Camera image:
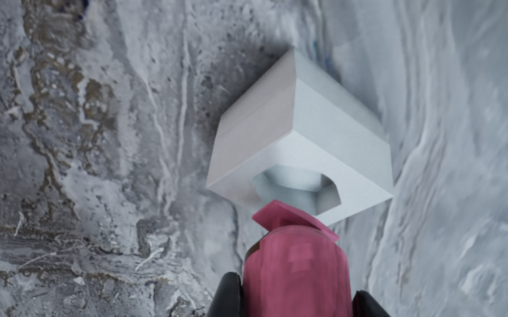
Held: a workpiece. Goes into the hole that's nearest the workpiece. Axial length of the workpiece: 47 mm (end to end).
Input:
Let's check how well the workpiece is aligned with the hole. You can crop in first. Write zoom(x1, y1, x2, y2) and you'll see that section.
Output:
zoom(180, 77, 420, 317)
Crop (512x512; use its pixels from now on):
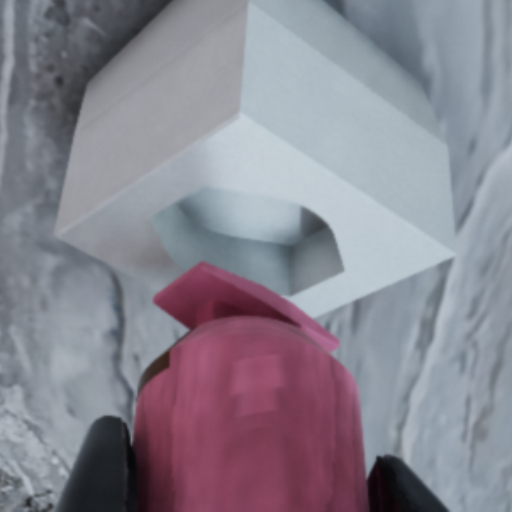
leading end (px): (247, 312)
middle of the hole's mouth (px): (249, 245)
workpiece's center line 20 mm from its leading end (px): (247, 421)
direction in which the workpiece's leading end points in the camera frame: [0.07, -0.71, 0.71]
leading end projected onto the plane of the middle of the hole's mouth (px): (252, 244)

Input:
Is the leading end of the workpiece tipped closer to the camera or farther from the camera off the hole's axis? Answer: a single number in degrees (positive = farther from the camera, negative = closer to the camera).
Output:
7

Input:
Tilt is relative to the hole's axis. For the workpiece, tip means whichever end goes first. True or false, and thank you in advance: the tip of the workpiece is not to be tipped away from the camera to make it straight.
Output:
True

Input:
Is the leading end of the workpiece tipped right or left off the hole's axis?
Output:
left
